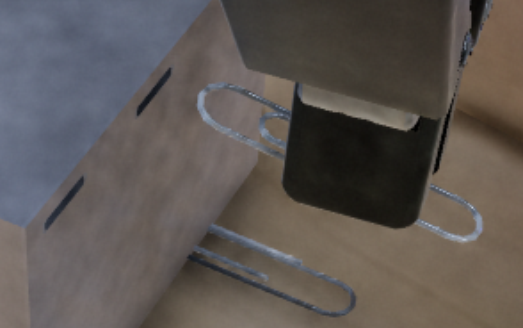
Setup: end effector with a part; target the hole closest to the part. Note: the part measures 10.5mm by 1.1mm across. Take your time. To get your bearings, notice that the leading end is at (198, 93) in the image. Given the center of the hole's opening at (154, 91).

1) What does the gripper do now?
Tilt the part's rear end 4° up in the image and 16° toward the camera, pivoting on its leading end. Move the part 2 mm down in the image and 1 mm away from the camera. Then slide it straight in.
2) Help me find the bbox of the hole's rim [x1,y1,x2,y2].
[136, 67, 171, 116]
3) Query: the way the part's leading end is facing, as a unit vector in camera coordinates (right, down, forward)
[-0.91, -0.42, -0.03]
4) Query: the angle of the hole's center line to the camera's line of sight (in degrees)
70°
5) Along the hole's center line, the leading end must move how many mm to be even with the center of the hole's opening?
7 mm
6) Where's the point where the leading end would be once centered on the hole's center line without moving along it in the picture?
(195, 107)
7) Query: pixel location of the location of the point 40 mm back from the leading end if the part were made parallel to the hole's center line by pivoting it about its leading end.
(435, 184)
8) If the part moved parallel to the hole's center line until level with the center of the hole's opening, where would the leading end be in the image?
(156, 78)
